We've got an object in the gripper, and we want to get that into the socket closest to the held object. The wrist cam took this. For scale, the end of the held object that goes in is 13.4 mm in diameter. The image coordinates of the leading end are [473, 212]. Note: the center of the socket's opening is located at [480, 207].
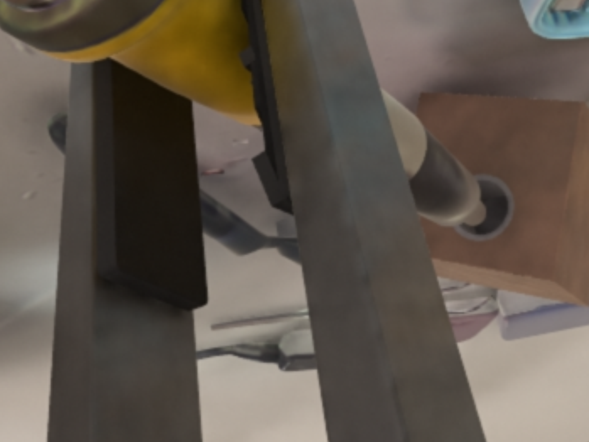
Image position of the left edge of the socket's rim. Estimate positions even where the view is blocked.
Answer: [453, 212]
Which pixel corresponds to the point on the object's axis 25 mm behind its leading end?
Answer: [427, 180]
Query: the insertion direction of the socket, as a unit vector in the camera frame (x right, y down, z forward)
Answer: [0.56, 0.41, 0.72]
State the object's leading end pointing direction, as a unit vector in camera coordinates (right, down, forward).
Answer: [0.57, 0.40, 0.72]
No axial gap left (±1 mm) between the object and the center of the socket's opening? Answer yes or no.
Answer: No
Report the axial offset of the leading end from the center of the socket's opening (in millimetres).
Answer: 18
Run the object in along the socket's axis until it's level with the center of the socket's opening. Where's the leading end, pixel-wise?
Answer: [500, 232]
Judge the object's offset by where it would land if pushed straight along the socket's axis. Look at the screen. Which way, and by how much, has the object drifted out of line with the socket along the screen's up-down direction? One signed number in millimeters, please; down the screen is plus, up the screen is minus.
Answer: +7 mm
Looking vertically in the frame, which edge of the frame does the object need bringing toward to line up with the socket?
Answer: The top edge
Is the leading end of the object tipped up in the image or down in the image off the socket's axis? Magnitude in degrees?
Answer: 0.1° up
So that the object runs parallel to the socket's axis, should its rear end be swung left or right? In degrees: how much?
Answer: 0.6° right
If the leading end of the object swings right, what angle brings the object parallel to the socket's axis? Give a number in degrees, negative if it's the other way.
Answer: -0.6
